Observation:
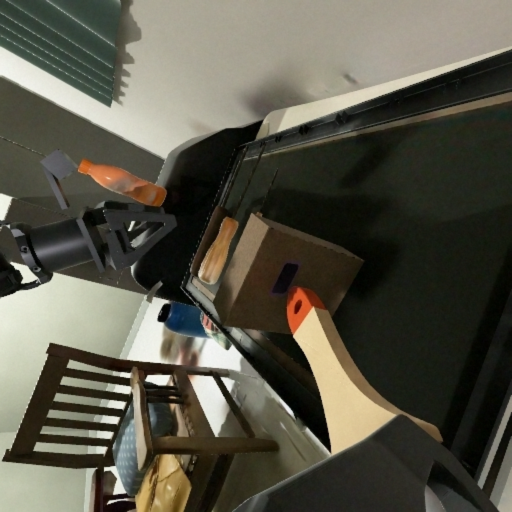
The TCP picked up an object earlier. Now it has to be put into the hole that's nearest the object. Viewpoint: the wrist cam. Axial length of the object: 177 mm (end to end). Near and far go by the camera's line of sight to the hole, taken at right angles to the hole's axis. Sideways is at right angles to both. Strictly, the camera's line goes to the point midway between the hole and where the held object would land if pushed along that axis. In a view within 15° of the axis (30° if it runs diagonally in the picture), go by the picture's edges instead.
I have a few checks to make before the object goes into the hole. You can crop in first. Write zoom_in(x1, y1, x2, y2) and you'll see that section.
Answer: zoom_in(250, 220, 410, 380)
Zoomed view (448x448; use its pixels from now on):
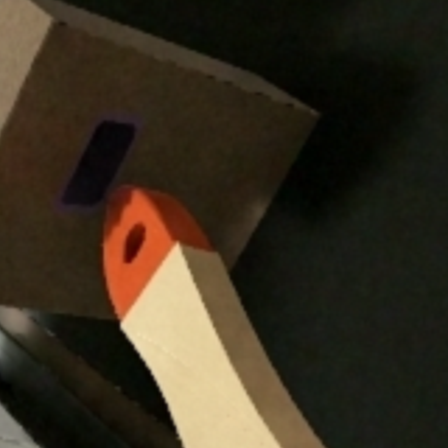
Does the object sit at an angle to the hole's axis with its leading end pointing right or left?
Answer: Right
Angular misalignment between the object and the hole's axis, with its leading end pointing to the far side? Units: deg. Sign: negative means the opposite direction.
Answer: +12
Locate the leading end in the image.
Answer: [125, 196]
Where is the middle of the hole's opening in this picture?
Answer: [99, 165]
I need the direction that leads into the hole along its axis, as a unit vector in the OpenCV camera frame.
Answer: [-0.38, -0.42, 0.82]
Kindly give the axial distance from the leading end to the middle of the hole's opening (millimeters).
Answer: 11.3
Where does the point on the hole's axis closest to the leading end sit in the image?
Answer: [122, 189]
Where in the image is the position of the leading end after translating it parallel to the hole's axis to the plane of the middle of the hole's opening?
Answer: [102, 172]
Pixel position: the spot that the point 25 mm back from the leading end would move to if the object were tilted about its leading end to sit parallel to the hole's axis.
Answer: [186, 259]
